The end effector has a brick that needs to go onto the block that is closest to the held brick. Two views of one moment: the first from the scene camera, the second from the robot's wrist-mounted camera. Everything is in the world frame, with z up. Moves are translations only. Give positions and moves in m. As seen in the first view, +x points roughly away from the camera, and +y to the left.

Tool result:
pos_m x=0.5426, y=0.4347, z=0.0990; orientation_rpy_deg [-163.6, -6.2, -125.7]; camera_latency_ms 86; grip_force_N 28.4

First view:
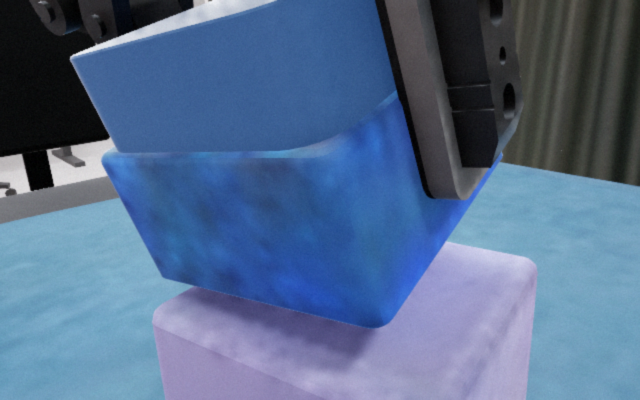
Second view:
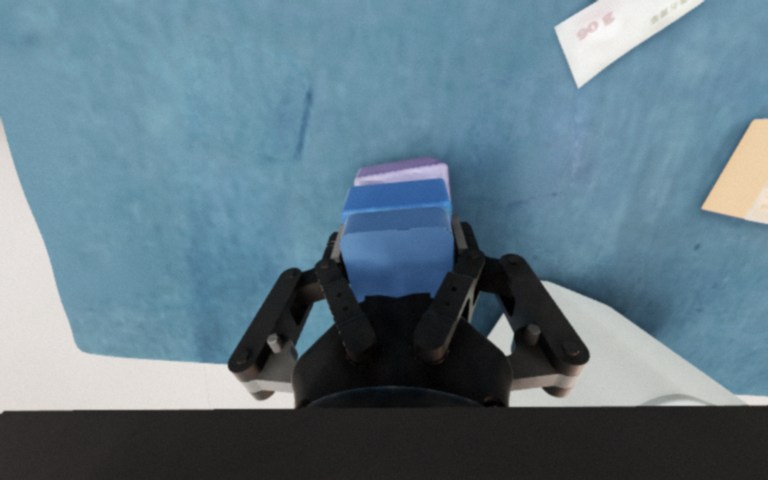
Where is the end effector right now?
x=0.5426, y=0.4347, z=0.0990
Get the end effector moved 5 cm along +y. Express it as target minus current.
x=0.0000, y=0.0500, z=0.0000
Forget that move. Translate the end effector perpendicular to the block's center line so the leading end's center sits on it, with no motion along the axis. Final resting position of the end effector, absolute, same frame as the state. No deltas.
x=0.5383, y=0.4298, z=0.0990
